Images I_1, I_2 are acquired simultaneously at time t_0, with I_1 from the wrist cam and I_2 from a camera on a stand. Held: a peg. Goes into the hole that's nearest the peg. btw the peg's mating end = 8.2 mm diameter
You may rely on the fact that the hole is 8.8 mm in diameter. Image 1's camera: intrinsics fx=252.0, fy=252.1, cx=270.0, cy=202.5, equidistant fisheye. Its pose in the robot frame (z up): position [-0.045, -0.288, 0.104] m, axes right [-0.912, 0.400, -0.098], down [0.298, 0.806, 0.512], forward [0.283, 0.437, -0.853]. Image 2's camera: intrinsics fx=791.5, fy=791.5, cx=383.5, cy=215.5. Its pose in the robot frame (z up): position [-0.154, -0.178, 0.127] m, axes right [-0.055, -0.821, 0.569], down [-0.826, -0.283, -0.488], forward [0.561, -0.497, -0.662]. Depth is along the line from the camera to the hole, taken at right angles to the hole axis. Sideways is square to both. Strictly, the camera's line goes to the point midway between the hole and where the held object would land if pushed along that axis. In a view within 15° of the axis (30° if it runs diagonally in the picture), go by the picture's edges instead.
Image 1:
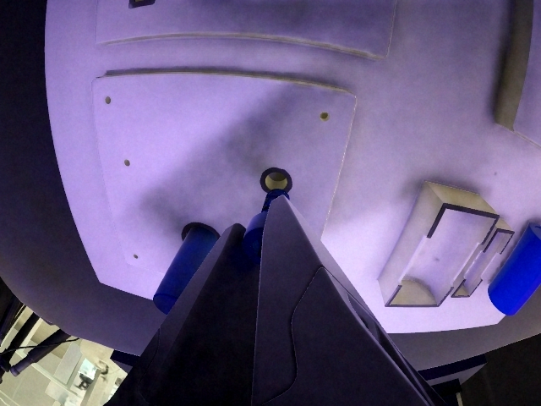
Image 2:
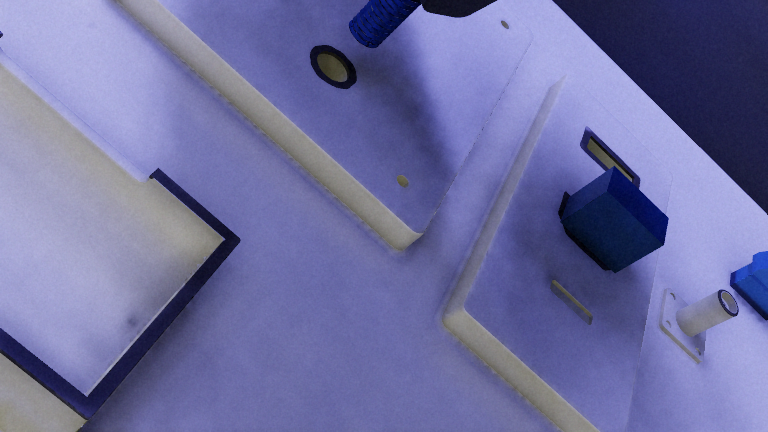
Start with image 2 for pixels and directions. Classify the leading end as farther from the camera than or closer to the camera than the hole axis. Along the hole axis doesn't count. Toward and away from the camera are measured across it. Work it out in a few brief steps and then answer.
Image 2: leading end at x=363, y=33, hole at x=333, y=66
Image 1: leading end at x=277, y=198, hole at x=276, y=182
Let g be the gap along the axis, d the offset away from image 2's camera, and s the offset to the right in image 2
s ≈ 0.4 mm
In image 2 it looks 9.8 mm out along the axis: 0.8 g + 0.59 d = 9.8
In image 1 it looks 1.6 mm across the axis (right is positive): -1.0 d - 0.06 s = 1.6
Solving: g = 13.4 mm, d = -1.6 mm
Answer: closer
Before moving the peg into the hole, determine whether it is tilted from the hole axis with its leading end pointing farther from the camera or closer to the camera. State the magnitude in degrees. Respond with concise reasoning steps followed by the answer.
Leading end at x=363, y=33
10 mm back along its center line: x=392, y=5
If it were straight, that would be at x=389, y=3
The difference has a component of 0.8 px farther from the camera
At about 2.44 px/mm, that's 0.8 / 2.44 = 0.3 mm
Its back end leans asin(0.3 / 10) = 2° that way, so its leading end points closer to the camera
Answer: closer, 2°
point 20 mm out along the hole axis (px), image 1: x=271, y=209
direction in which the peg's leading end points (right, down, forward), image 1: [0.13, -0.46, 0.88]
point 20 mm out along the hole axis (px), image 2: x=382, y=9
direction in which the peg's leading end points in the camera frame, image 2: [-0.62, 0.47, 0.63]
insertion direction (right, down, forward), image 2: [-0.57, 0.49, 0.66]
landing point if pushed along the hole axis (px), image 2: x=332, y=70
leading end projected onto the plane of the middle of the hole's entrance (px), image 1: x=280, y=181
